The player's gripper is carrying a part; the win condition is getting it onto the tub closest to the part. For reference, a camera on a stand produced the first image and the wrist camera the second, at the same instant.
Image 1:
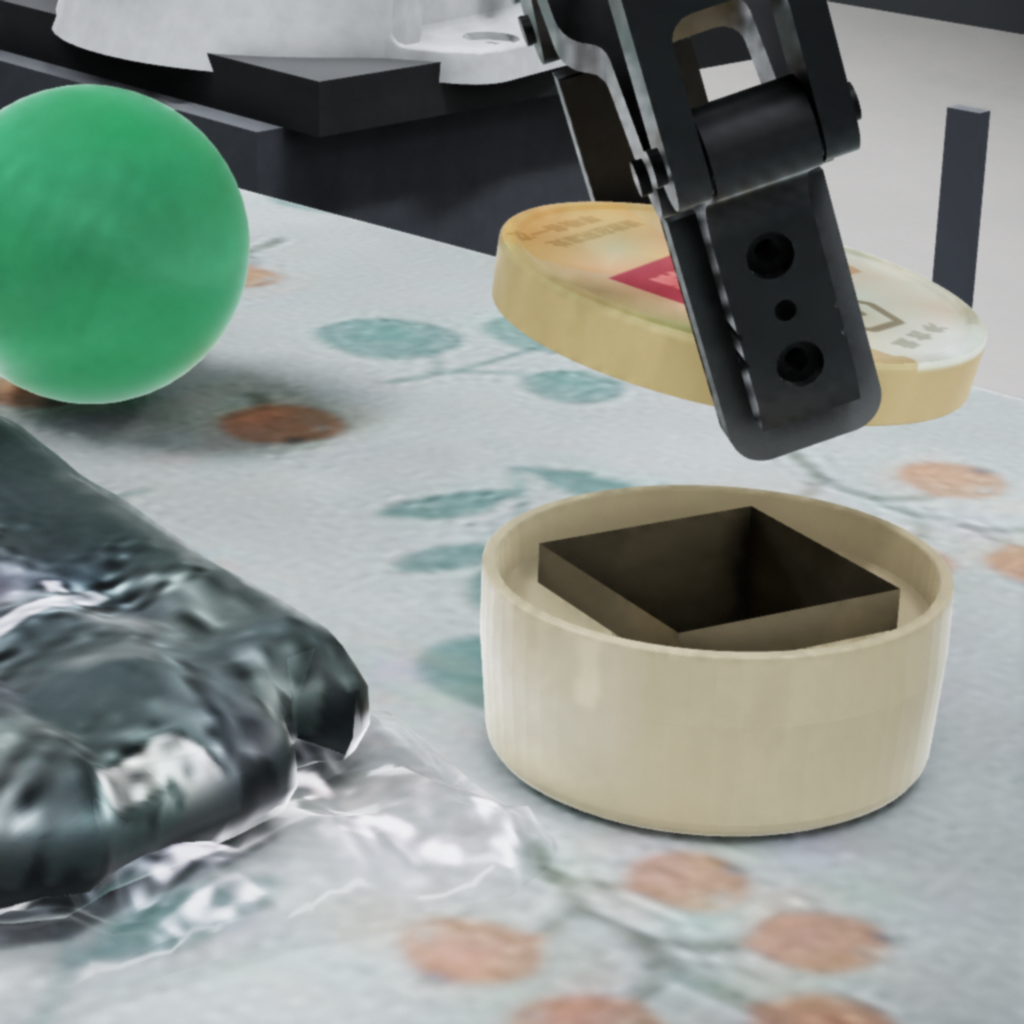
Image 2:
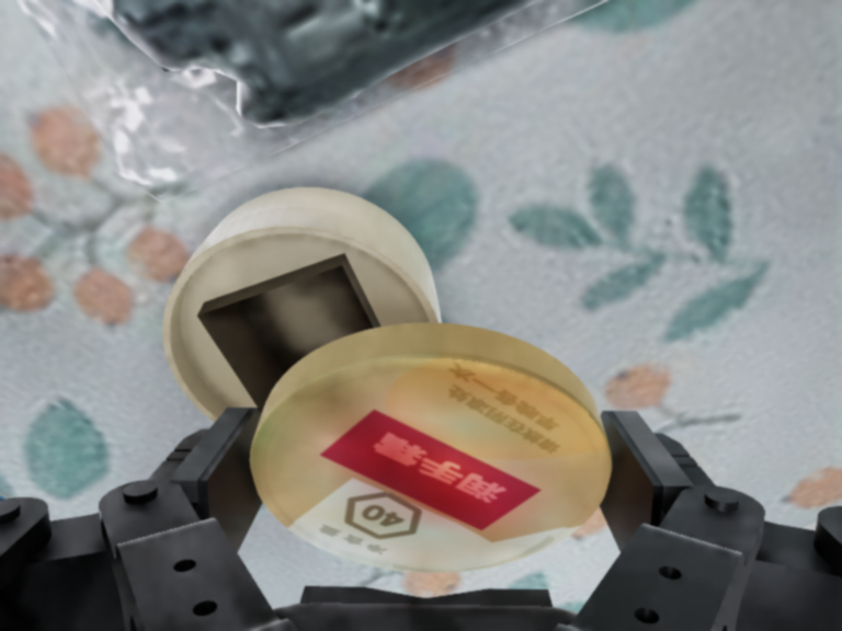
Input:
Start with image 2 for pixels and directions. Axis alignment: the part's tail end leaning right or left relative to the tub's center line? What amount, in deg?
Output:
0.2° left

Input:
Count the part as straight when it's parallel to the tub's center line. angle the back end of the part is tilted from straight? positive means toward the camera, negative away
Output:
-9.0°

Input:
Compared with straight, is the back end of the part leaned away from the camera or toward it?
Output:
Away from the camera

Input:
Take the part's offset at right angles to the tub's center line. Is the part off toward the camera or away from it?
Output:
away

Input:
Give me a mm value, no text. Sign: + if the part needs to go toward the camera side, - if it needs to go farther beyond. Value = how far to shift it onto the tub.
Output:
4
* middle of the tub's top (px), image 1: [717, 563]
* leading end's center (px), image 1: [730, 338]
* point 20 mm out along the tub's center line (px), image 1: [725, 432]
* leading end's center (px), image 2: [430, 446]
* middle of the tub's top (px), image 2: [303, 353]
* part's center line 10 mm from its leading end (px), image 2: [429, 485]
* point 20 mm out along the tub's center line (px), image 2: [290, 406]
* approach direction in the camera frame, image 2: [0.00, -0.54, 0.84]
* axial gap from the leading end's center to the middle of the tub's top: 25 mm
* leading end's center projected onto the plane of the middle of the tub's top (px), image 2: [428, 378]
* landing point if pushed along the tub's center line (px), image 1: [720, 490]

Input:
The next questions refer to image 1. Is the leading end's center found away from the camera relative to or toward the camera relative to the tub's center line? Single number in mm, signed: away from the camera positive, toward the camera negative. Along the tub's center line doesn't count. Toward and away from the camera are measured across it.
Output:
32
